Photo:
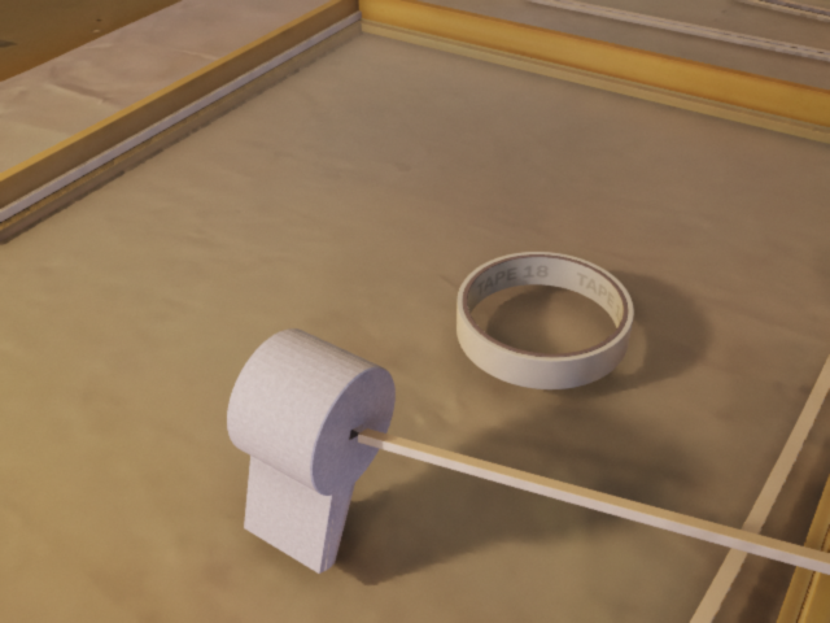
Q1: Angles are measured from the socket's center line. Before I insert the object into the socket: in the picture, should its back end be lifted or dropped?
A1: Dropped
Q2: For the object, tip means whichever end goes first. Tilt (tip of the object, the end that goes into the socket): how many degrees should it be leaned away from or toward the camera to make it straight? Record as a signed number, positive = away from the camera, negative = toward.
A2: -5°
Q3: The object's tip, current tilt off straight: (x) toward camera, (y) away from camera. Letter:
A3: y
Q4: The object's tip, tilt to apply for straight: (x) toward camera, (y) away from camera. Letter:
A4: x
